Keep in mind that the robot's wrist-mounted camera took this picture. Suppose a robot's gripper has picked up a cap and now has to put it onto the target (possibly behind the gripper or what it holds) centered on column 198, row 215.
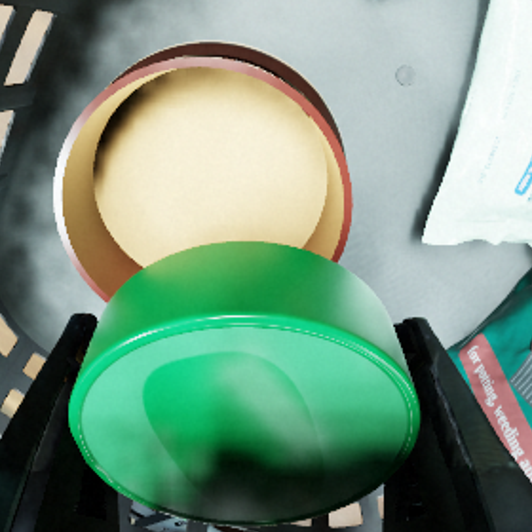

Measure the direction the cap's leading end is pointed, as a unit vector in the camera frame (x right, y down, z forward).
[0.02, -0.57, 0.82]
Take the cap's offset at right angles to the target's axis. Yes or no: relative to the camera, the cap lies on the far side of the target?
Yes
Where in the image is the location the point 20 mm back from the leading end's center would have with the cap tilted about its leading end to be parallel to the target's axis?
(243, 450)
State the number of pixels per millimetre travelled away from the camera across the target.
4.9
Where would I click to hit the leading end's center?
(245, 378)
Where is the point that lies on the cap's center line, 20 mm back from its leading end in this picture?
(244, 453)
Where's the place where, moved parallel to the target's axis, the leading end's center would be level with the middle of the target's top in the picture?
(245, 358)
